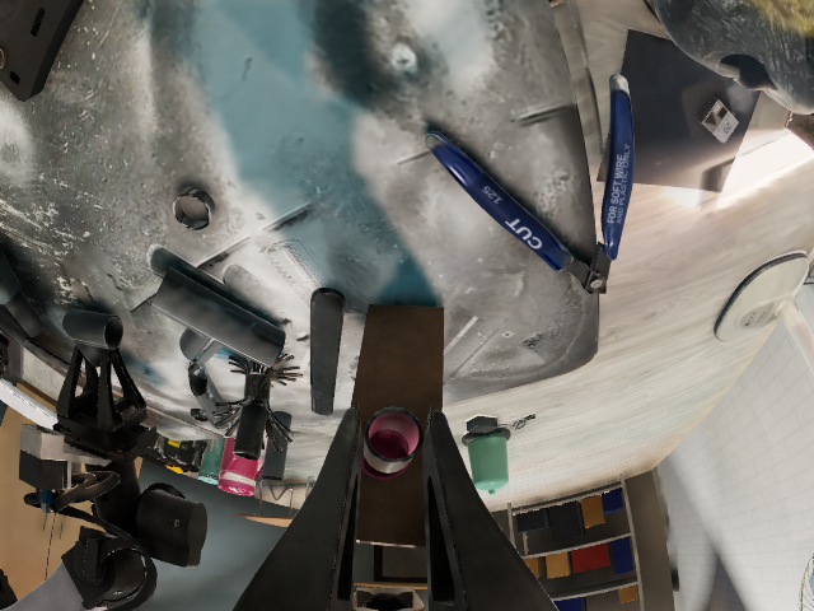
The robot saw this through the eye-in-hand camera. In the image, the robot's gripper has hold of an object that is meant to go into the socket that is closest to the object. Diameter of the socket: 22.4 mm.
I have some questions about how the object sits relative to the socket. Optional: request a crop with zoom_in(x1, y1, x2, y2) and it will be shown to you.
zoom_in(320, 390, 450, 520)
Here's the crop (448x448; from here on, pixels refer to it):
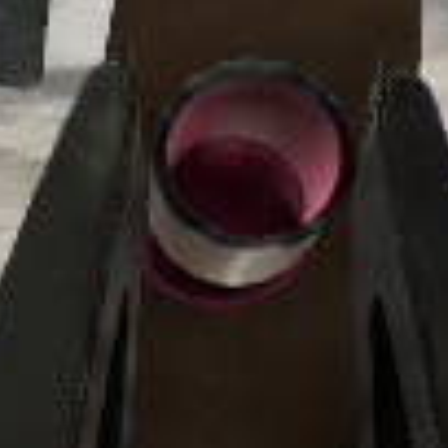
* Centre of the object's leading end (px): (232, 204)
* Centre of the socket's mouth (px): (219, 219)
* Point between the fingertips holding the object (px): (251, 100)
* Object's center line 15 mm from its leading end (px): (245, 175)
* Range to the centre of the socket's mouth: 16.7 cm
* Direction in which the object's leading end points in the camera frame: [-0.13, 0.57, 0.81]
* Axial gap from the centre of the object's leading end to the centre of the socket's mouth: 25.9 mm
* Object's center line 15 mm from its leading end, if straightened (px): (222, 161)
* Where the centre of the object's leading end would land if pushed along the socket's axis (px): (246, 261)
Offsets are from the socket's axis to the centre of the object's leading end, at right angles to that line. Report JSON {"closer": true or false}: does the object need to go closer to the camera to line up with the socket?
{"closer": false}
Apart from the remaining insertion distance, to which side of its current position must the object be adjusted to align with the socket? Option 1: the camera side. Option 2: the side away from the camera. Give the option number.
2
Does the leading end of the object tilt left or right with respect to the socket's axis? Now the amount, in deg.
7° left
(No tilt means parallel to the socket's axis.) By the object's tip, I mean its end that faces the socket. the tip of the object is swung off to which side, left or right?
left
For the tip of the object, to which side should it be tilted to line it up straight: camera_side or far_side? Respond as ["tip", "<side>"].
["tip", "camera_side"]
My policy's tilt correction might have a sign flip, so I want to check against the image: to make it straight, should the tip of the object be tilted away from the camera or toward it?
The tip should be tilted toward the camera.
